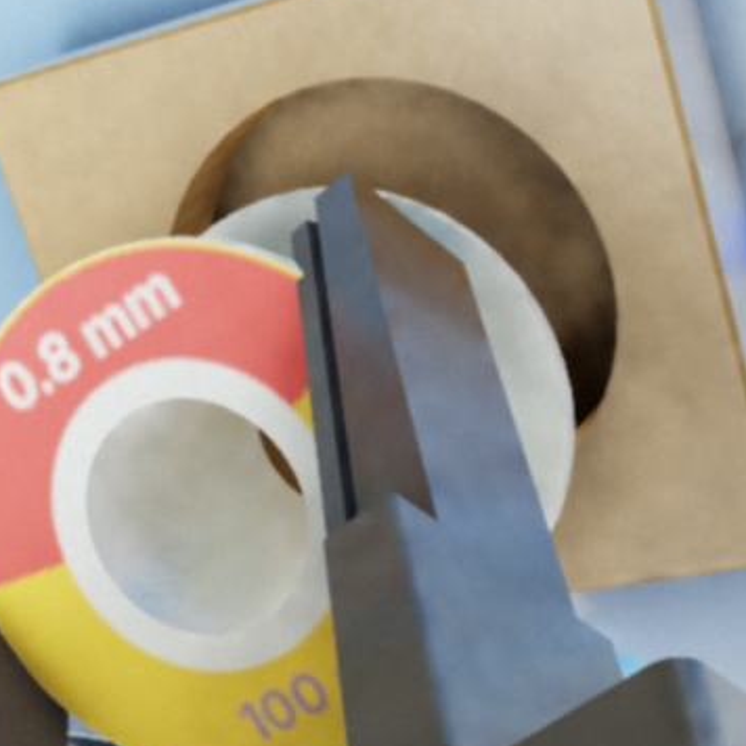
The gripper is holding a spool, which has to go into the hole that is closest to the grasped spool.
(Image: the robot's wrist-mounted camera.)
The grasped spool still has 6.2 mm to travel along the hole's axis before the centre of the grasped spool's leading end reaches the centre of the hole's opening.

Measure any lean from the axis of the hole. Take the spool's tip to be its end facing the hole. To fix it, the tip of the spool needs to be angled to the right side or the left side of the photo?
It needs to be angled to the left side.

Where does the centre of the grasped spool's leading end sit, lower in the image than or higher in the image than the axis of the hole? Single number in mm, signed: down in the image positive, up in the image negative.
10.3

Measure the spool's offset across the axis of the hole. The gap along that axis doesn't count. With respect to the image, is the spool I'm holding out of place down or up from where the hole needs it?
down

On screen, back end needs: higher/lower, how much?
Lower, 6°

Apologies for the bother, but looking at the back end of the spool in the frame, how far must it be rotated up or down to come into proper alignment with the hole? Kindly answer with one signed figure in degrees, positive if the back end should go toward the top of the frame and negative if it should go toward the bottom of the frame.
-6°

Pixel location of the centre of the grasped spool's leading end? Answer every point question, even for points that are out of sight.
(345, 419)

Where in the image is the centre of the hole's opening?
(381, 312)

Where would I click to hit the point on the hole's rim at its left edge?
(164, 287)

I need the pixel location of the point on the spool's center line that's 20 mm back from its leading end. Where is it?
(272, 466)

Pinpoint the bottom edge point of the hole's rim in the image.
(374, 525)

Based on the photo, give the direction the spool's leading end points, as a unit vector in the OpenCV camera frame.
[0.40, -0.24, 0.88]

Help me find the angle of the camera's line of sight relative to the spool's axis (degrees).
25

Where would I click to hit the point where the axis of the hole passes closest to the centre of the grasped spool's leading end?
(364, 329)

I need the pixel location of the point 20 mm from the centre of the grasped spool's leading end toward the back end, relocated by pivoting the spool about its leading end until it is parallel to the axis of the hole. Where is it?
(284, 489)

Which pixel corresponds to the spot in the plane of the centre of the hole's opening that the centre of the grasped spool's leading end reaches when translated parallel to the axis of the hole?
(362, 399)
